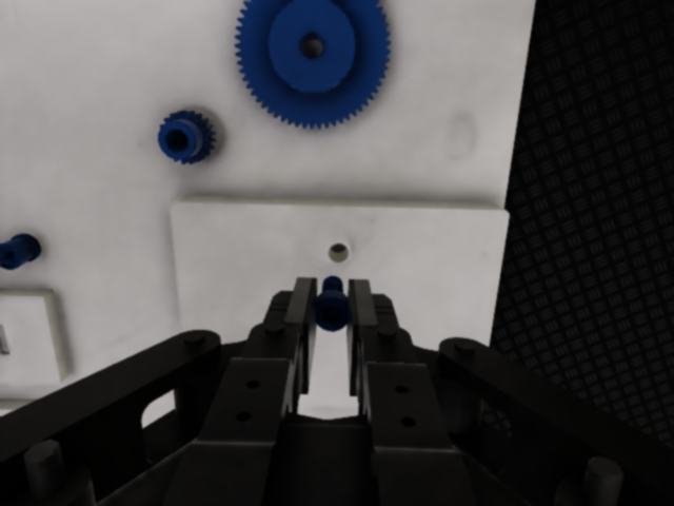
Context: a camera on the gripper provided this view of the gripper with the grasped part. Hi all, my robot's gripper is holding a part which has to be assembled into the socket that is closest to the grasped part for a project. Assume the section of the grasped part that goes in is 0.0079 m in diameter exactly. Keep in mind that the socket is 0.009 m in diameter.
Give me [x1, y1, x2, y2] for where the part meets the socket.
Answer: [280, 230, 390, 340]
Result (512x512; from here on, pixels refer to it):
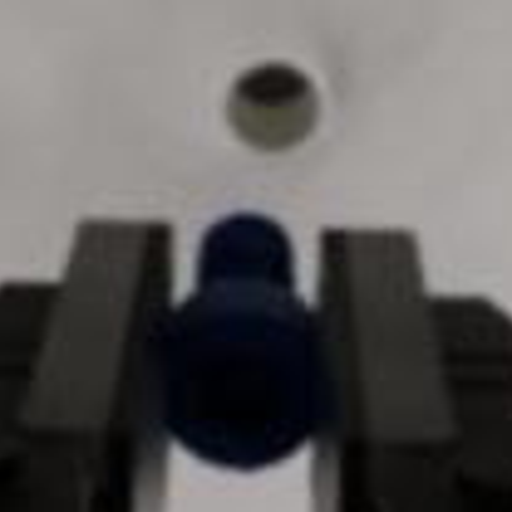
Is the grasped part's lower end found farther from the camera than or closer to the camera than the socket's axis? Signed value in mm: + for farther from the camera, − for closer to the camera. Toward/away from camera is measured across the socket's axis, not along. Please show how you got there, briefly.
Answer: Leading end at (245, 254), socket at (273, 108)
Gap along the axis ≈ 32.0 mm
Pushed straight in, it lands at (245, 125)
Its miss has a component of 16.9 px farther from the camera
Scale that way ≈ 9.59 px/mm
Offset = 16.9 / 9.59 = 1.8 mm
=> +1.8
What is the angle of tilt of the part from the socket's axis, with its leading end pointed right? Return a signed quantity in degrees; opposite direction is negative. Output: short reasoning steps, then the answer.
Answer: Leading end at (245, 254)
20 mm back along its center line: (243, 350)
If it were straight, that would be at (245, 359)
The difference has a component of 2.1 px left
At about 13.44 px/mm, that's 2.1 / 13.44 = 0.2 mm
Its rear end leans asin(0.2 / 20) = 1° that way, so its leading end points right
=> +1
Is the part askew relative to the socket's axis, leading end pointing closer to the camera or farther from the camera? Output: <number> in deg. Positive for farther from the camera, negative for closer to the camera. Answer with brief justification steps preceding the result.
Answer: If it were straight, the part would be seen about 23° from end-on
It's seen about 21° from end-on
Its rear end leans 23 - 21 = 2° closer to the camera, so its leading end points farther from the camera
=> +2
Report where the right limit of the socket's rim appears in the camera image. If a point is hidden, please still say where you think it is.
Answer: (319, 107)
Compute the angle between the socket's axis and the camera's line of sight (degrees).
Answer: 19°
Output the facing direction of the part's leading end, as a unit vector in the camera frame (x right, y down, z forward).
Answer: [0.00, -0.29, 0.96]
